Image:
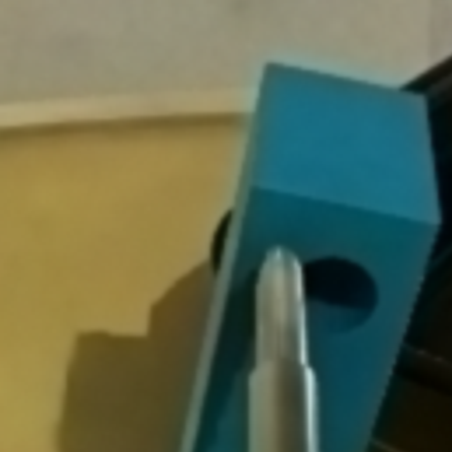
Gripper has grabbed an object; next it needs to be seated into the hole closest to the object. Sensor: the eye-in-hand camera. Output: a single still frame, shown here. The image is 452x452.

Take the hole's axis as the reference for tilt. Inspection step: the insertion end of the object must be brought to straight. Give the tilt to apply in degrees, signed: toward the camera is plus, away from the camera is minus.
-12°

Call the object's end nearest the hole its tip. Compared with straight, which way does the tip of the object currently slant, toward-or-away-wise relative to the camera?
Toward the camera

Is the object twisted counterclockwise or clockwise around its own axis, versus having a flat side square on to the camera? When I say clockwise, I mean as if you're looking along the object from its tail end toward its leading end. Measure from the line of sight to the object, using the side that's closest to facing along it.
Clockwise

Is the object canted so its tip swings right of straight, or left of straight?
Left

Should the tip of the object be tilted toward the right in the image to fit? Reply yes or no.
yes

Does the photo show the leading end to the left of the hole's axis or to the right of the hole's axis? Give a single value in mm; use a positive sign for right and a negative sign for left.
-7.0

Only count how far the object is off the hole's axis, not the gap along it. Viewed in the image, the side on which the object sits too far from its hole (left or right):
Left

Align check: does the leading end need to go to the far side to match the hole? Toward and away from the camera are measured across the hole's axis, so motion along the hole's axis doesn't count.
Yes

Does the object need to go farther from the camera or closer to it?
Farther from the camera, by 9.3 mm.
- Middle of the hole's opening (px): (331, 296)
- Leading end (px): (278, 247)
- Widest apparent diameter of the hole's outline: 92 px
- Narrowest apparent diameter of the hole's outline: 76 px
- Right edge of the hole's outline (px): (377, 298)
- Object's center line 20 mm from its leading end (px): (282, 365)
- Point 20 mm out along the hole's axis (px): (330, 387)
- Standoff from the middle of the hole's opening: 3.8 mm
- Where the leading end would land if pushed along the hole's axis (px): (279, 232)
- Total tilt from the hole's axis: 12°
